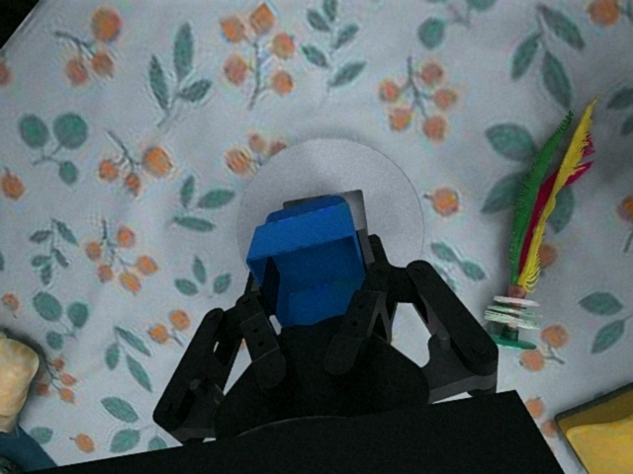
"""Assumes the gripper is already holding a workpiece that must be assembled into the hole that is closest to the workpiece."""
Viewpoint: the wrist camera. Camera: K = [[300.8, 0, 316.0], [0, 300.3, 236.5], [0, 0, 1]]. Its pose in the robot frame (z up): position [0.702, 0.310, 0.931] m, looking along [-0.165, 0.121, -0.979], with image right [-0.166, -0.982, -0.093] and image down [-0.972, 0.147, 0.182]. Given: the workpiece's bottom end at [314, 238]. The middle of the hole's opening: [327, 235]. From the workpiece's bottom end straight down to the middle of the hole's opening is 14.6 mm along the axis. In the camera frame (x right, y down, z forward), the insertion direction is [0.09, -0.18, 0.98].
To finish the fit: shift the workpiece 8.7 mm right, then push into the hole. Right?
No. Swing the workpiece's tail end 5.8° left and 21.8° toward the top of the picture, pivoting on its leading end. Twist it 6.2° clockwise, as seen from its tail end. Then make that move, and slide it straight in.
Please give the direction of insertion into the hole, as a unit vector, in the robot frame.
[0.00, 0.00, -1.00]
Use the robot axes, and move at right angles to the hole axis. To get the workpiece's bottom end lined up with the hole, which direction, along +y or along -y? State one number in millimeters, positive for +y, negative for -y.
-8.6
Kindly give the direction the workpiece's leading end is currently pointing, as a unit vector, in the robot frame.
[0.38, 0.04, -0.92]
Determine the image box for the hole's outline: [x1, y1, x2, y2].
[282, 188, 373, 277]
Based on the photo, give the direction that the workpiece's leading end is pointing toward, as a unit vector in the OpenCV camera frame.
[-0.02, -0.53, 0.85]
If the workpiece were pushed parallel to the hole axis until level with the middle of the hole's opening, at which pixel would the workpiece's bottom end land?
[316, 234]
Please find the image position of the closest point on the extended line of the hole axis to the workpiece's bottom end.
[326, 238]
